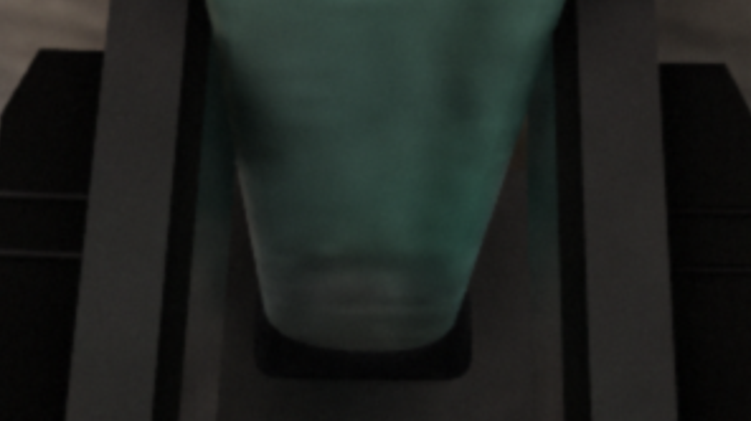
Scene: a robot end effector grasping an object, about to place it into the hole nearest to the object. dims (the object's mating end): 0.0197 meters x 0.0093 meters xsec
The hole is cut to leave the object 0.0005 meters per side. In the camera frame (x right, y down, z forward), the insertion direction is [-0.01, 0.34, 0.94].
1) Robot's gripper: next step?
Shift the object 1.7 mm nearer to the camera. Then guide it straight in.
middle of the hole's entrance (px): (363, 327)
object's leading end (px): (362, 310)
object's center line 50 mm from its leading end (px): (377, 77)
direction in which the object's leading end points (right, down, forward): [-0.03, 0.34, 0.94]
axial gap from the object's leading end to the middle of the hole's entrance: 0.1 mm
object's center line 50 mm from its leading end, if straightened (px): (367, 78)
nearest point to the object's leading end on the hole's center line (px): (363, 327)
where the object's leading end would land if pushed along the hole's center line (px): (362, 311)
